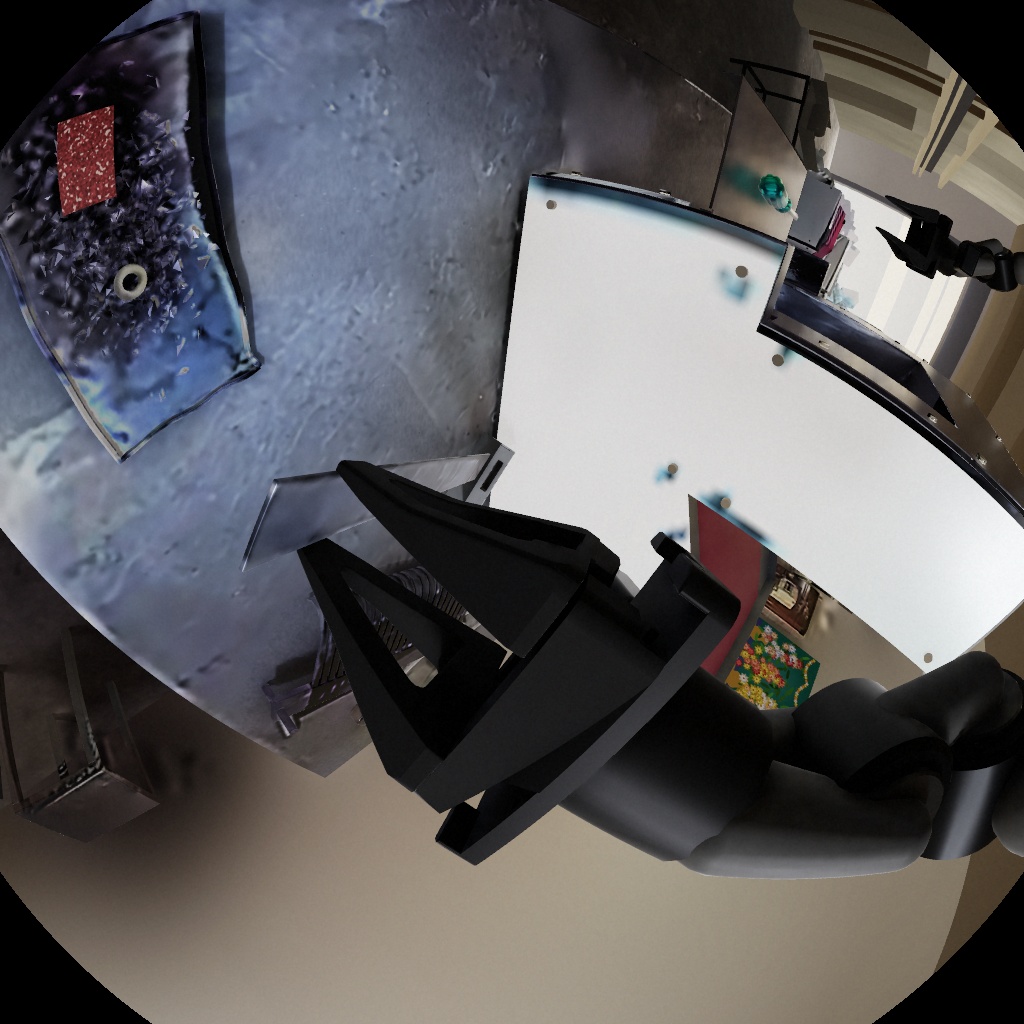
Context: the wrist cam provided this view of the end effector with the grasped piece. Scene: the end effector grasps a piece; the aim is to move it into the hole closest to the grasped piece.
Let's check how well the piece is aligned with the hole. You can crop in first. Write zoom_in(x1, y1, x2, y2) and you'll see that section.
zoom_in(440, 410, 540, 510)
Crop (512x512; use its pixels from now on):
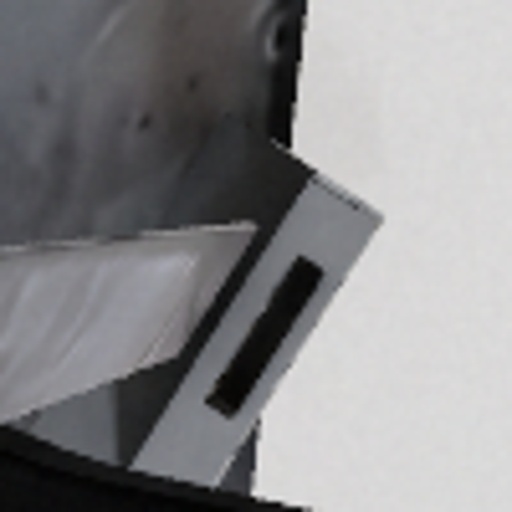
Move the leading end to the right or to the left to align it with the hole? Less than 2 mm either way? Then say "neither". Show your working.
Leading end at (214, 289), hole at (264, 337)
Gap along the axis ≈ 4.8 mm
Pushed straight in, it lands at (217, 287)
Its miss has a component of 46.3 px to the left
Scale that way ≈ 5.6 px/mm
Offset = 46.3 / 5.6 = 8.3 mm
So: right
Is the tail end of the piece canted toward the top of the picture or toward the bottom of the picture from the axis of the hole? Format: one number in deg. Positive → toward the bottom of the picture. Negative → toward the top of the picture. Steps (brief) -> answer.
Leading end at (214, 289)
50 mm back along its center line: (155, 304)
If it were straight, that would be at (175, 308)
The difference has a component of 4.0 px toward the top of the picture
At about 6.51 px/mm, that's 4.0 / 6.51 = 0.6 mm
Its tail end leans asin(0.6 / 50) = 1° that way, so its leading end points toward the bottom of the picture
So: -1
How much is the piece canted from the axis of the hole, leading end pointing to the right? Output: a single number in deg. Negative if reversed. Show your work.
Leading end at (214, 289)
50 mm back along its center line: (155, 304)
If it were straight, that would be at (175, 308)
The difference has a component of 20.8 px to the left
At about 6.46 px/mm, that's 20.8 / 6.46 = 3.2 mm
Its tail end leans asin(3.2 / 50) = 4° that way, so its leading end points to the right
So: 4
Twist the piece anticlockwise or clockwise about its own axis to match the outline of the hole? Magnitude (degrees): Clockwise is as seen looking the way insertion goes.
1° anticlockwise
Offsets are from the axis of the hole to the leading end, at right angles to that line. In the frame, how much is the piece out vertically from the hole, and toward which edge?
8.8 mm, toward the top edge
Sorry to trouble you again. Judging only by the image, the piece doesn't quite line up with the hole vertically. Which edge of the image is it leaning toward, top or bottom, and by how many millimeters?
Top, 8.8 mm
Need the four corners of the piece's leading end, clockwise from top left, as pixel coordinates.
(250, 223), (258, 229), (179, 354), (171, 348)
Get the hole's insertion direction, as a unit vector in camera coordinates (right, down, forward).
[0.05, -0.16, 0.99]
